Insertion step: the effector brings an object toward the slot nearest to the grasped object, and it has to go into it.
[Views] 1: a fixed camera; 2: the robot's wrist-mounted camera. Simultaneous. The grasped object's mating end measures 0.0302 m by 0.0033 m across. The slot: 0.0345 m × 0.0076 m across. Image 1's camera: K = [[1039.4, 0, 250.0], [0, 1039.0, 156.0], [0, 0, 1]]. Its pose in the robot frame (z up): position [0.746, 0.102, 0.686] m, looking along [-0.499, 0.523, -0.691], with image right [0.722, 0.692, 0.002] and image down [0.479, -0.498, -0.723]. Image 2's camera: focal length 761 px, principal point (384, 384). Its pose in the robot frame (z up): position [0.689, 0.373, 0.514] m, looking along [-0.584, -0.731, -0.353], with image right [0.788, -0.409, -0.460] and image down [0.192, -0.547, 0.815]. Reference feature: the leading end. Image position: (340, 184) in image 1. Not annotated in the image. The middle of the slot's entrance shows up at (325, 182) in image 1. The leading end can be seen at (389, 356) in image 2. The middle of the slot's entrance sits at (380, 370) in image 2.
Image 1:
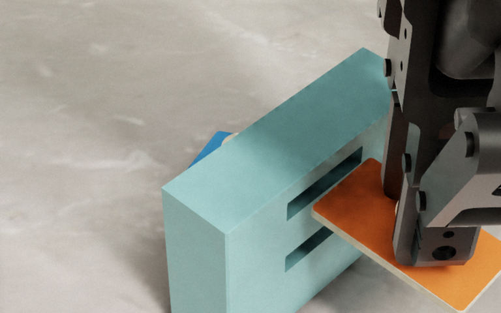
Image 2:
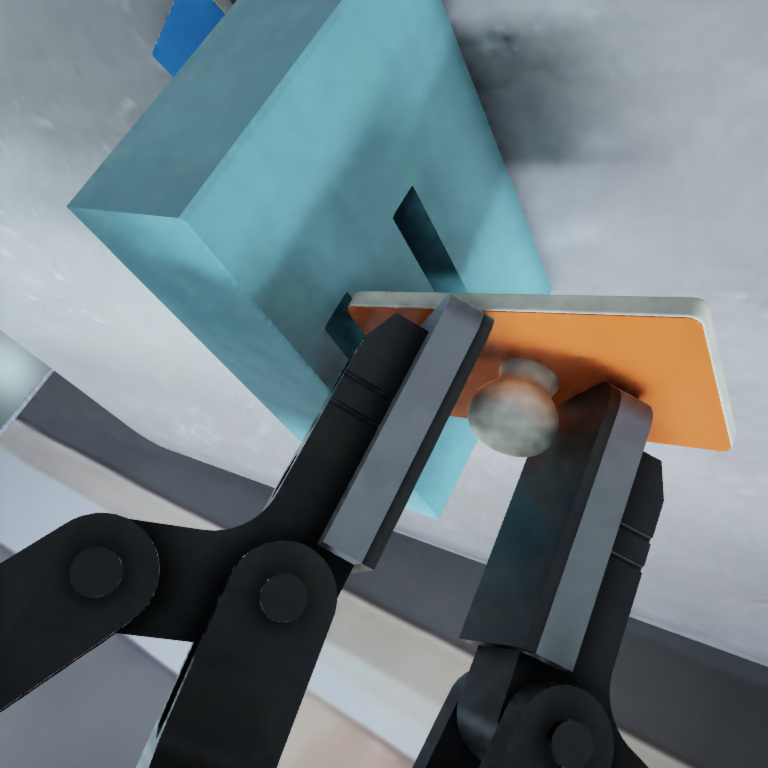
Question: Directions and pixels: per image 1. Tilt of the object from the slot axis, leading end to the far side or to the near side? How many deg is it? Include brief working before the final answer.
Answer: If it were straight, the object would be seen about 65° from end-on
It's seen about 71° from end-on
Its rear end leans 71 - 65 = 6° to the far side, so its leading end points to the near side
So: 6° to the near side
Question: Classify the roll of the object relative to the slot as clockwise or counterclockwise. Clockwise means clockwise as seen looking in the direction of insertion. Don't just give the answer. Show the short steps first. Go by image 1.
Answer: Across its leading end, its midline runs from (309, 211) to (369, 159)
Matched to the slot, that would run from (308, 212) to (369, 158)
So it's rolled about 2° clockwise
So: clockwise
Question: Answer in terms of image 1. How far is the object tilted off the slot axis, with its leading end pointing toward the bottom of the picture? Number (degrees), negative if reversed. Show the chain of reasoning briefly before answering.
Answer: Leading end at (340, 184)
50 mm back along its center line: (479, 278)
If it were straight, that would be at (477, 273)
The difference has a component of 3.5 px toward the bottom of the picture
At about 3.57 px/mm, that's 3.5 / 3.57 = 1.0 mm
Its rear end leans asin(1.0 / 50) = 1° that way, so its leading end points toward the top of the picture
So: -1
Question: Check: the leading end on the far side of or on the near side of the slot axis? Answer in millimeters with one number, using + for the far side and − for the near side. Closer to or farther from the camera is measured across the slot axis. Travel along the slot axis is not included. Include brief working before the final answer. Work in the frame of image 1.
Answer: Image 1: leading end at (340, 184), slot at (325, 182)
Image 2: leading end at (389, 356), slot at (380, 370)
Let g be the gap along the axis, d the offset away from image 1's camera, and s the offset downward in image 1
s ≈ -1.9 mm
In image 1 it looks 4.0 mm out along the axis: 0.9 g + 0.43 d = 4.0
In image 2 it looks -2.6 mm across the axis (down is positive): -0.98 d - 0.2 s = -2.6
Solving: g = 3.0 mm, d = 3.0 mm
So: +3.0
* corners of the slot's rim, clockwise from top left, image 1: (287, 203), (362, 145), (361, 162), (286, 221)
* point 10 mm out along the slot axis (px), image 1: (351, 199)
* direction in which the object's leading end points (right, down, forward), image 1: [-0.75, -0.52, 0.40]
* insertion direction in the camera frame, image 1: [-0.72, -0.48, 0.50]
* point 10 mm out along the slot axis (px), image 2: (427, 380)
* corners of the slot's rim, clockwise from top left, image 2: (346, 290), (426, 403), (408, 436), (323, 328)
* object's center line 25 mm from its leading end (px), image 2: (522, 366)
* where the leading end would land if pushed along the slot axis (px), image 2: (375, 353)
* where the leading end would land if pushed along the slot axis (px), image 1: (332, 179)
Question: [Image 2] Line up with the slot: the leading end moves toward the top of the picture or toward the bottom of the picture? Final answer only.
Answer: down
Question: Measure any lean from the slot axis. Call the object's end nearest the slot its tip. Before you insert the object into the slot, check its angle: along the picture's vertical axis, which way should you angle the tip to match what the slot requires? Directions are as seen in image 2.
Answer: Up
